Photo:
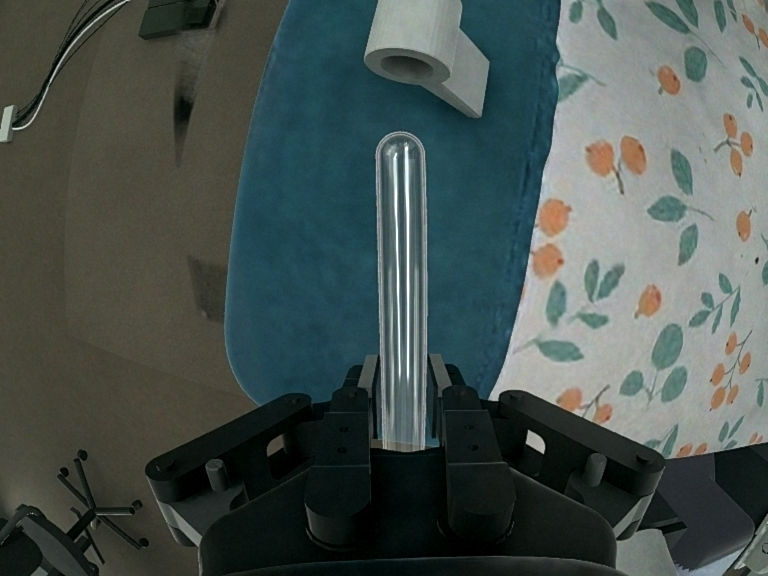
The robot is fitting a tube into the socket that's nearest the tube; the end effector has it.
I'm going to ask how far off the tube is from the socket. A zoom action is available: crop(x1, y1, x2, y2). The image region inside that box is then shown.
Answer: crop(170, 30, 560, 420)
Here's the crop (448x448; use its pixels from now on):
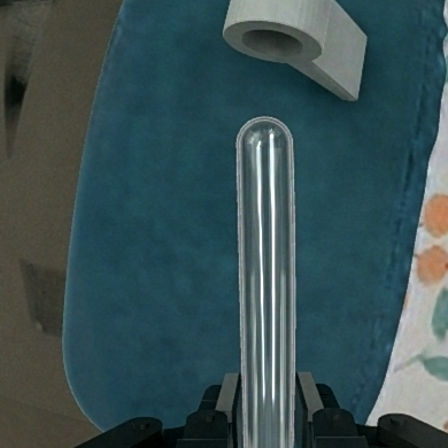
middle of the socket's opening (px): (272, 43)
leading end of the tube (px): (263, 117)
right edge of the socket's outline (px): (303, 50)
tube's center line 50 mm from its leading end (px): (267, 258)
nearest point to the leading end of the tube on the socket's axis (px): (256, 121)
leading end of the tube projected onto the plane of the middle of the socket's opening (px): (280, 36)
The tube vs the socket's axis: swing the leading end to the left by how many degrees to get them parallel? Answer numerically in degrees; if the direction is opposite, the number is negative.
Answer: -12.0
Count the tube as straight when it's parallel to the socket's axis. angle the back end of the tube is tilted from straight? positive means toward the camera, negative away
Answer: +2.0°
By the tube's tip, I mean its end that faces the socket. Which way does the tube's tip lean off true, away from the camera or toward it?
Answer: Away
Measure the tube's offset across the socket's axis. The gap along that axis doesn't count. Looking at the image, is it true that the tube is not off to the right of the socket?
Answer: No
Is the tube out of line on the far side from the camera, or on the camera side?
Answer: On the camera side, 7.7 mm.
